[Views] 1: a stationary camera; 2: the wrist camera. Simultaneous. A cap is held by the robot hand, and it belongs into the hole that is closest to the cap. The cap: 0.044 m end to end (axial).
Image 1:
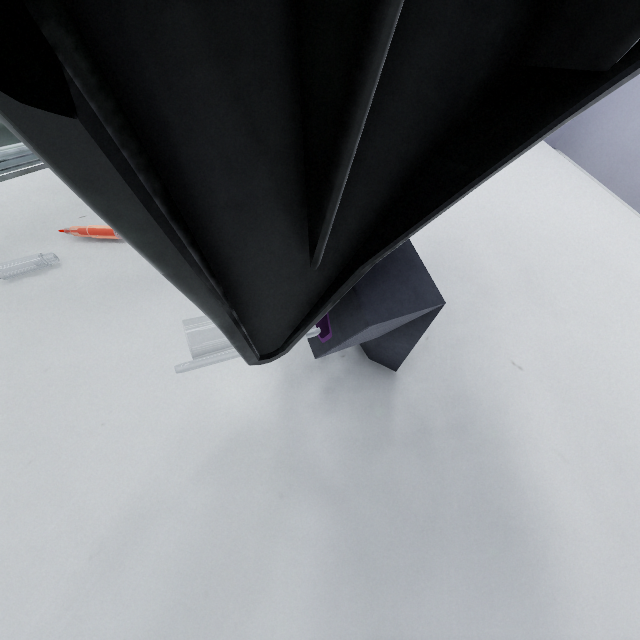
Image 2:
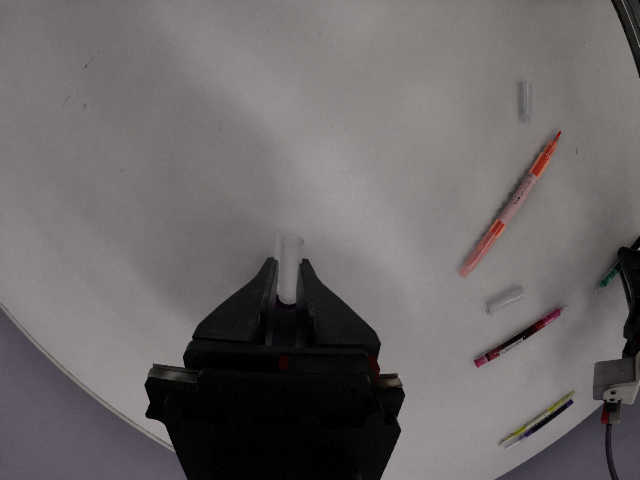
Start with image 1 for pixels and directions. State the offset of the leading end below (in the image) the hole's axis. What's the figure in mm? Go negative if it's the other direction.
0
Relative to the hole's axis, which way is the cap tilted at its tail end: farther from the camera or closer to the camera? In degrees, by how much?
3 degrees farther
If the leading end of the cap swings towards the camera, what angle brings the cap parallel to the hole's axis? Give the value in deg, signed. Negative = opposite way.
-3
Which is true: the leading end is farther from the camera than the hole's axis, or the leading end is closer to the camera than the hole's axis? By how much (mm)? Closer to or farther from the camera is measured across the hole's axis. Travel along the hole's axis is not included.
1 mm farther
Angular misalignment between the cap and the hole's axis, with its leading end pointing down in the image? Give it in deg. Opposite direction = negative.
-1
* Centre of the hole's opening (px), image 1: [316, 313]
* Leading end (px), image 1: [311, 315]
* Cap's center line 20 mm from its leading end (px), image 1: [257, 328]
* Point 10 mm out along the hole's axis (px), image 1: [292, 319]
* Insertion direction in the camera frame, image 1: [0.83, -0.20, 0.52]
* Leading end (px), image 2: [285, 296]
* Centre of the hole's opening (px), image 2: [285, 299]
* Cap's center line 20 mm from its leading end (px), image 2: [287, 270]
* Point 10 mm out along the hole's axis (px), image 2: [285, 287]
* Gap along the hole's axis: 2 mm
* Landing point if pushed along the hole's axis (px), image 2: [285, 298]
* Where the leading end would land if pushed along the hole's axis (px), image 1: [315, 314]
